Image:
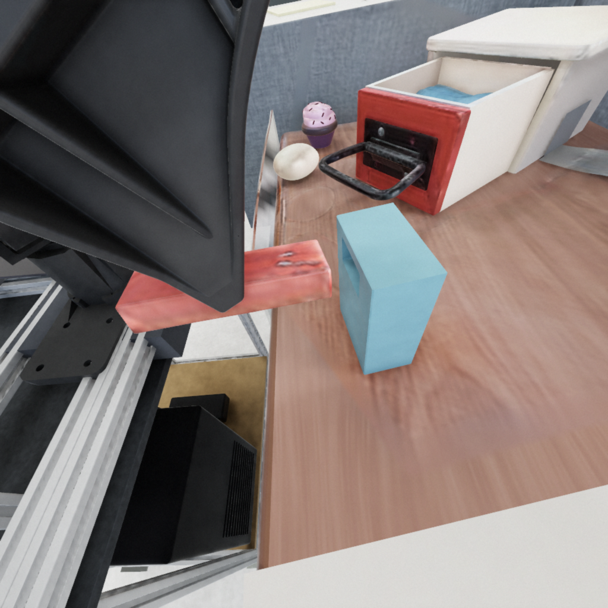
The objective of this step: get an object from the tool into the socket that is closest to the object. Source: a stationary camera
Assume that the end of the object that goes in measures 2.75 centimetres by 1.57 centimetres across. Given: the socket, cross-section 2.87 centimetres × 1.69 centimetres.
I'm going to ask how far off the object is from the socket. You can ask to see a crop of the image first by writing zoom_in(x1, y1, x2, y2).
zoom_in(40, 30, 400, 390)
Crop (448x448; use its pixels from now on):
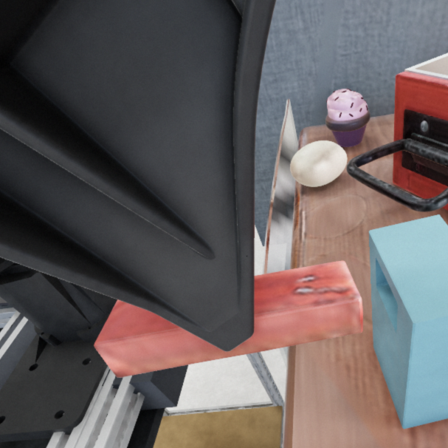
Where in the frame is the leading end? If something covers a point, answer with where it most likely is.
(354,294)
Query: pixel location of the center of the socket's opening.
(385,294)
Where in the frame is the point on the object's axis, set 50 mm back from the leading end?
(219,318)
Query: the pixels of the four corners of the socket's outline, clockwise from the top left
(375,256), (397,304), (396,334), (376,286)
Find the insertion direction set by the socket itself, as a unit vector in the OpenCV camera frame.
[0.97, -0.23, 0.02]
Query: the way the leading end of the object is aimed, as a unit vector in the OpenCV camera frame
[0.98, -0.18, 0.07]
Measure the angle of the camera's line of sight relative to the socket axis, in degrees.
78°
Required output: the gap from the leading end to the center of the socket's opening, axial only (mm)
14 mm
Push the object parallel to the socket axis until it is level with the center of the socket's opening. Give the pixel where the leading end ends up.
(390,286)
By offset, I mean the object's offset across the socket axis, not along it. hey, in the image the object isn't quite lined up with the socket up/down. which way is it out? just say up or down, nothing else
up
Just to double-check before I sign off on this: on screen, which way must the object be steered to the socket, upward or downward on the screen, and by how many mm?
Downward, 3 mm
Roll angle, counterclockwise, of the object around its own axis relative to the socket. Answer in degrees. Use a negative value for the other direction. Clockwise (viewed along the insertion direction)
+9
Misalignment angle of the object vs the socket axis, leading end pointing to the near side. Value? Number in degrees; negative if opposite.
-3
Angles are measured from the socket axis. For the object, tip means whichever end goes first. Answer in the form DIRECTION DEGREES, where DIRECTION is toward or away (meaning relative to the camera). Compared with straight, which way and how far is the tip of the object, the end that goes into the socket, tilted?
away 3
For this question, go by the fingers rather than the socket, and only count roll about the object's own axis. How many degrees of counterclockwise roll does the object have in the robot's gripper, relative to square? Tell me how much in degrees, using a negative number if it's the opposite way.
+2
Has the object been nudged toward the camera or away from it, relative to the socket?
Toward it
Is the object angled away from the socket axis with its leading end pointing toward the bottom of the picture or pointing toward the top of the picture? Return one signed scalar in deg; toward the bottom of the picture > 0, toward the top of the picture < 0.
+3
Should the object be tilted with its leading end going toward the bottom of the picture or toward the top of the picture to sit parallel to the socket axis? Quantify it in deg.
up, 3°
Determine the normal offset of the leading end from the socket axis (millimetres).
11 mm
